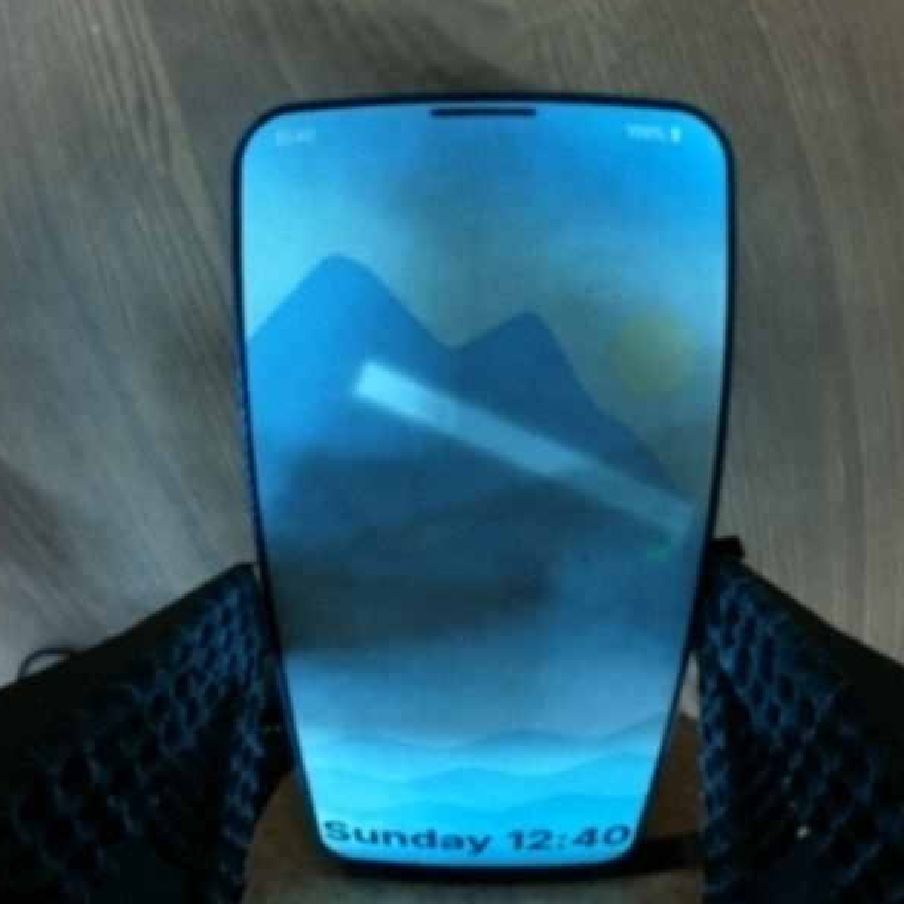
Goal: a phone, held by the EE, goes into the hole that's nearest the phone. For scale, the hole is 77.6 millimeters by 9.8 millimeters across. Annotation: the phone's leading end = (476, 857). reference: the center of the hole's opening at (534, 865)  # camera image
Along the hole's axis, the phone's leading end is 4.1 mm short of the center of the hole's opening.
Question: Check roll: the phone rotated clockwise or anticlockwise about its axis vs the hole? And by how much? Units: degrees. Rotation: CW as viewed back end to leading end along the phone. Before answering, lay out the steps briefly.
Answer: Across its leading end, its midline runs from (340, 847) to (611, 852)
Matched to the hole, that would run from (340, 848) to (611, 851)
So it's rolled about 1° clockwise
Answer: 1° clockwise
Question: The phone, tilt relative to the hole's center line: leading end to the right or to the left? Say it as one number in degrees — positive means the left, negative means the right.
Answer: -1
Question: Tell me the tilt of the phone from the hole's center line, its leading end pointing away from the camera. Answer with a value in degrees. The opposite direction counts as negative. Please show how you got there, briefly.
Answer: If it were straight, the phone would be seen about 27° from end-on
It's seen about 34° from end-on
Its back end leans 34 - 27 = 7° further from the camera, so its leading end points nearer to the camera
Answer: -7
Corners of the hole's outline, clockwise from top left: (379, 845), (680, 836), (687, 866), (375, 877)
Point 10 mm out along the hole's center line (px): (538, 848)
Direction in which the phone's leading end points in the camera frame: [0.01, 0.98, 0.21]
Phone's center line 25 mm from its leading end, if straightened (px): (478, 808)
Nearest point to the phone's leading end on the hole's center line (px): (535, 858)
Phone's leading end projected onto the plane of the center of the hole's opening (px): (475, 864)
